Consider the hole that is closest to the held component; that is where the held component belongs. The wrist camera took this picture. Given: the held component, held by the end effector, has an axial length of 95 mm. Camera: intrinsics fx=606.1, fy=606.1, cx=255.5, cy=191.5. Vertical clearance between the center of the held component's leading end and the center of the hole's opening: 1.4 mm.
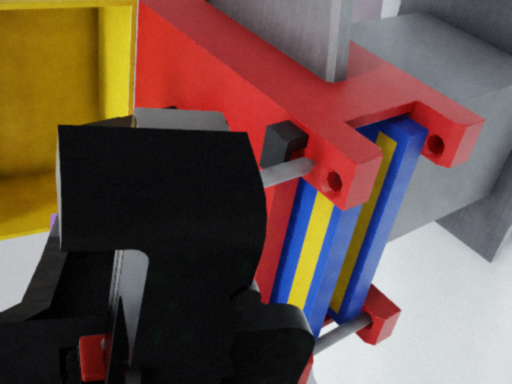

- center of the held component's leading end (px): (313, 162)
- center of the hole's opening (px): (330, 182)
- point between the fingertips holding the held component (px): (86, 215)
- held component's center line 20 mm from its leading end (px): (272, 175)
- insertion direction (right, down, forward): [0.78, -0.27, 0.56]
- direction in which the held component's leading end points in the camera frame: [0.75, -0.25, 0.62]
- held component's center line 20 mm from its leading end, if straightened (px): (270, 176)
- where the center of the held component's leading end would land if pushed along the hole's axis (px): (316, 161)

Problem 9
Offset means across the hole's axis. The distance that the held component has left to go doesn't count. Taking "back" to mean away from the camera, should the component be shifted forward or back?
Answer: forward

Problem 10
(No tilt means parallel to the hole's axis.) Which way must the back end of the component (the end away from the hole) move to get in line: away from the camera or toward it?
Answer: Away from the camera

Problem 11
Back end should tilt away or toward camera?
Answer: away
